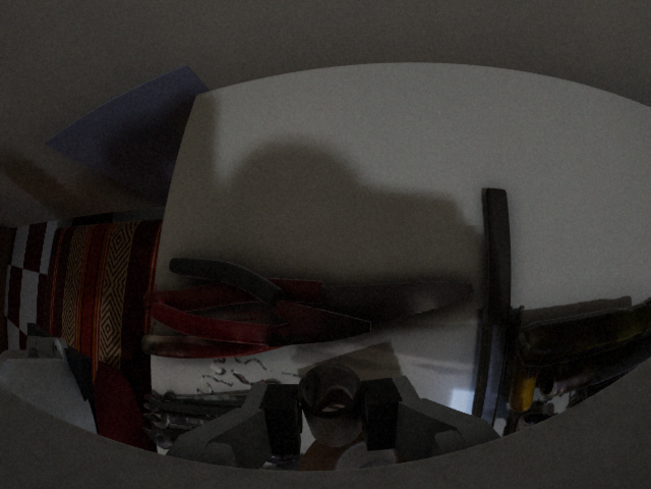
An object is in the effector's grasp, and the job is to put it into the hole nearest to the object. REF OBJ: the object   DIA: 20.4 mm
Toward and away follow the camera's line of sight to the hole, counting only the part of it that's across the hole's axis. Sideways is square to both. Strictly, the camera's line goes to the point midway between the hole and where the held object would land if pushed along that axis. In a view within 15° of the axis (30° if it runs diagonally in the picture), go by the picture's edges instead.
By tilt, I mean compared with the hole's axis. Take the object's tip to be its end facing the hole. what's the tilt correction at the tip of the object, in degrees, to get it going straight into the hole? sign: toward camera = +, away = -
+20°

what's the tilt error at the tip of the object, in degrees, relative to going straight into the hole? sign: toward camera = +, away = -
-20°

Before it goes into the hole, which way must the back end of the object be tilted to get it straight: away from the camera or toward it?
The back end must be tilted 20° away from the camera.

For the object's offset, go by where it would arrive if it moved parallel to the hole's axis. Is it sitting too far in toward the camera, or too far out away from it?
Too far out away from it

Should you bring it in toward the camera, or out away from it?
In toward the camera

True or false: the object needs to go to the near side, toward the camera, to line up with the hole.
True

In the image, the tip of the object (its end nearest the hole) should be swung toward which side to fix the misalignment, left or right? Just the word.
right

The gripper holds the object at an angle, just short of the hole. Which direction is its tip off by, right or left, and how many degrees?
Left, 9 degrees

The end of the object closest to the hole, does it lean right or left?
It leans left.
